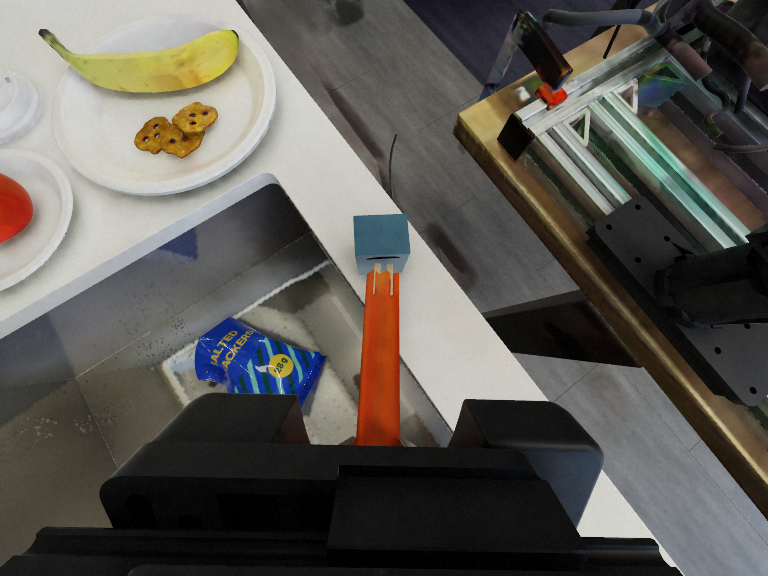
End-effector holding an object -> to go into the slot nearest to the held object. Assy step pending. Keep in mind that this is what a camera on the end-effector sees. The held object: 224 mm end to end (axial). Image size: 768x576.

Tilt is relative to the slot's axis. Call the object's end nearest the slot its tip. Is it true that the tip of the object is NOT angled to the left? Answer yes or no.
yes
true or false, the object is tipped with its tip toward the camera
false
